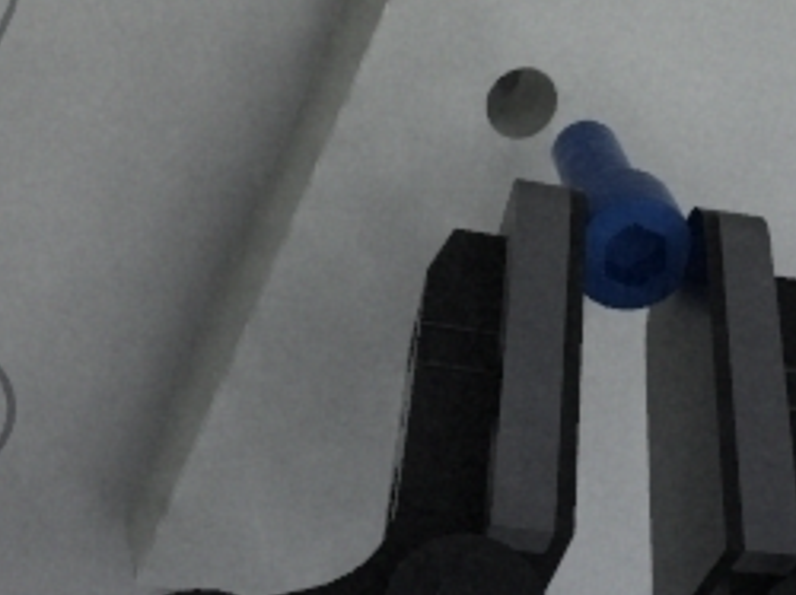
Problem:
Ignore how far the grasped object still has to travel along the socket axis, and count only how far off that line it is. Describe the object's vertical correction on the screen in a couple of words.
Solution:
Move it up
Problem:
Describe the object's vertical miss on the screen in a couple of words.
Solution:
Too far down
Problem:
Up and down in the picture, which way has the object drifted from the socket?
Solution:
Down
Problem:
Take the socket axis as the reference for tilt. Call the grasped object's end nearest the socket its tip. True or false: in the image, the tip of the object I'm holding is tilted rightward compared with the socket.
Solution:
True
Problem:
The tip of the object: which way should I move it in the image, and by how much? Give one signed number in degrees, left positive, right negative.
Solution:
12°
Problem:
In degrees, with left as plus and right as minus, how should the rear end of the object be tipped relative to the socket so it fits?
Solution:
-12°
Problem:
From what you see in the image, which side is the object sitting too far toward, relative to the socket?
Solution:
The right
